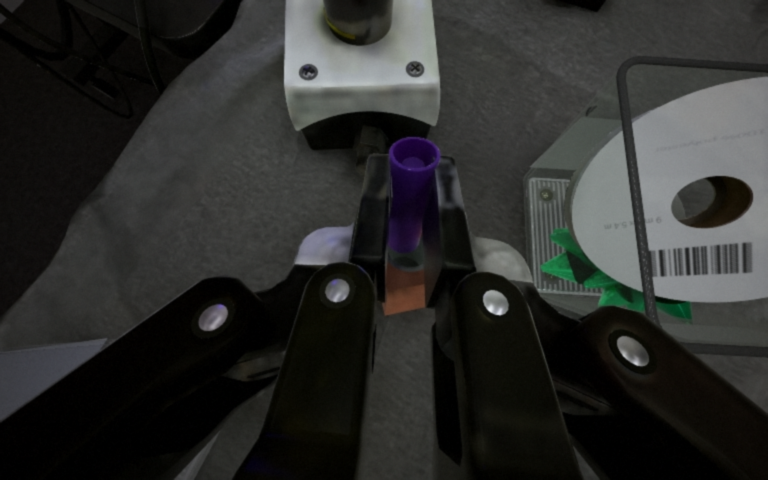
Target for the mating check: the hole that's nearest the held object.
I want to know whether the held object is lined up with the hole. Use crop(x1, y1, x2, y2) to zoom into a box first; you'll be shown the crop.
crop(270, 80, 500, 310)
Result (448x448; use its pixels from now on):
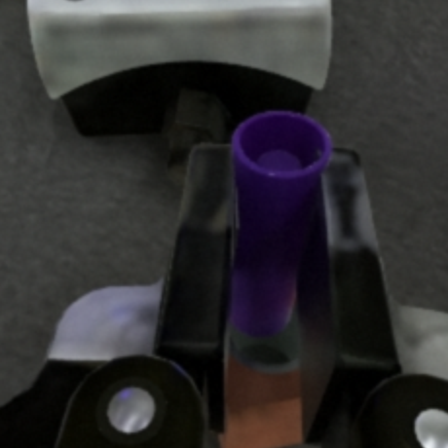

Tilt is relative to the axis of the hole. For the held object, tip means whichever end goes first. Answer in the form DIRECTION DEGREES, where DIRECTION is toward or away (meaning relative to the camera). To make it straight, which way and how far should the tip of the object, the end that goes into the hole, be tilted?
toward 9

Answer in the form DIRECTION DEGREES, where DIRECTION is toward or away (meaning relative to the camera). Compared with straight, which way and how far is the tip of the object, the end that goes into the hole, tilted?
away 9

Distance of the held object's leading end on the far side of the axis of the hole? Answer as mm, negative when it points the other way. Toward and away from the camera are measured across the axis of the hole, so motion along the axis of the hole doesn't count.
2.1

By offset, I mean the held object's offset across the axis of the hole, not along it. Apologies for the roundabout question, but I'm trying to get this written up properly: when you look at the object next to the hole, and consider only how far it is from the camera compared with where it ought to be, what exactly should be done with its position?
Move it closer to the camera
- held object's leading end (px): (258, 309)
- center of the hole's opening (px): (269, 331)
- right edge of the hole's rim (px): (308, 339)
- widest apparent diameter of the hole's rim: 79 px
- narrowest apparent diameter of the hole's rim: 61 px
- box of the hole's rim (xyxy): [230, 302, 308, 364]
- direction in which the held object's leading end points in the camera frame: [0.00, 0.51, 0.86]
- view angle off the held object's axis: 31°
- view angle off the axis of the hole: 38°
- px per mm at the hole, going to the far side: 3.5
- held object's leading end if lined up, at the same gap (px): (271, 319)
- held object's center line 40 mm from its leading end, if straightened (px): (286, 142)
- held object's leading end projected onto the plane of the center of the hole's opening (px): (256, 321)
